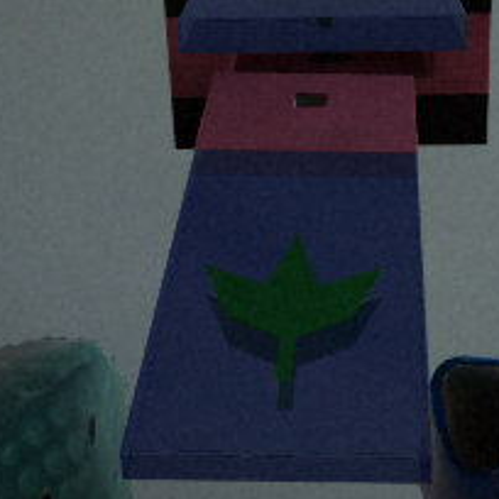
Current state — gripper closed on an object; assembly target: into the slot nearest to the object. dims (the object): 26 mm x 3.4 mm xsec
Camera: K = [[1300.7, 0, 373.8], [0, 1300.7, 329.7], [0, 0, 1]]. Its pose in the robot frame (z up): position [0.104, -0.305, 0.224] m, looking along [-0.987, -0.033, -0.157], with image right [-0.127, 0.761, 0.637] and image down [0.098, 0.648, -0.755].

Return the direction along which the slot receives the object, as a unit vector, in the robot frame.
[-0.93, -0.32, 0.17]

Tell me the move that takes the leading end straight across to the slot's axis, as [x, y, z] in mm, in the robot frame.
[0.2, 0.7, 2.6]

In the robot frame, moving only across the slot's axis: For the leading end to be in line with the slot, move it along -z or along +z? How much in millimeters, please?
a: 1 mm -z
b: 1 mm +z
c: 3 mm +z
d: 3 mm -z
c

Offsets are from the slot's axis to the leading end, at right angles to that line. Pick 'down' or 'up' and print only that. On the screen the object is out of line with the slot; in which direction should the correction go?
up

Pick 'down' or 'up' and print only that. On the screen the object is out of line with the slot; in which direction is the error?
down

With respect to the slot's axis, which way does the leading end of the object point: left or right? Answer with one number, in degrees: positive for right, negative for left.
+1

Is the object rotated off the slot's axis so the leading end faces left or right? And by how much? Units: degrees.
1 deg right

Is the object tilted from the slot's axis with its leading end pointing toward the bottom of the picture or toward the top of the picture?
up
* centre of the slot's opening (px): [331, 55]
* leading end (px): [313, 84]
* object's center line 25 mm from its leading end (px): [304, 176]
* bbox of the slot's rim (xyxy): [231, 35, 431, 74]

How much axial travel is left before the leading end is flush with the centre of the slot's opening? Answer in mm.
Hard to tell when looking along the axis: probably 3 to 22 mm. A look from the side would settle it.
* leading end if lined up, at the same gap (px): [330, 72]
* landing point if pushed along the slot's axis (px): [315, 66]
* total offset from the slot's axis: 3 mm
